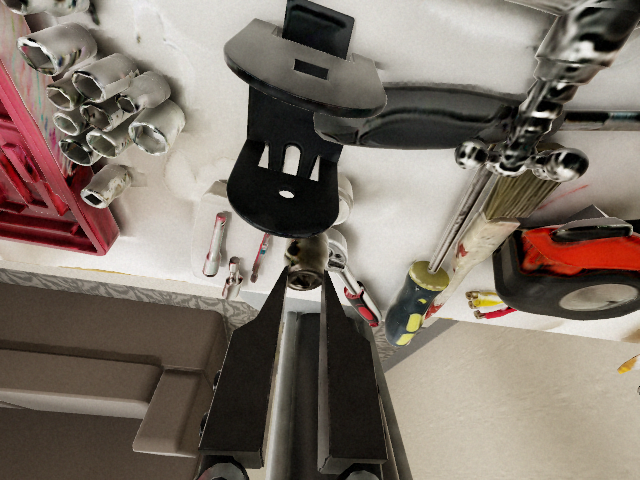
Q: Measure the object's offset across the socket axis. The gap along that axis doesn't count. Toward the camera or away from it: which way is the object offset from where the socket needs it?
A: Toward
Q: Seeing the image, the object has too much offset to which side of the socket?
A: The left
